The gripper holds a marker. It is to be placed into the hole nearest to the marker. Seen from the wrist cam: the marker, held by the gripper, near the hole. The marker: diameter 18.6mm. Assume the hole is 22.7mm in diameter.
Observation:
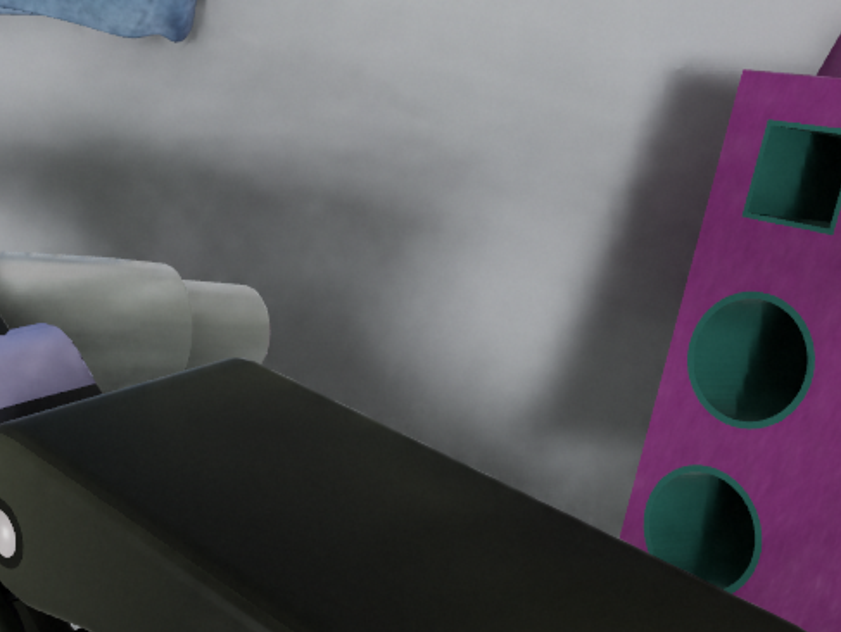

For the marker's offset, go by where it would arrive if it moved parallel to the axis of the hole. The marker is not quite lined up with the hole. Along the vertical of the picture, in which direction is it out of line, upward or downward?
Upward

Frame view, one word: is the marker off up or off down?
up
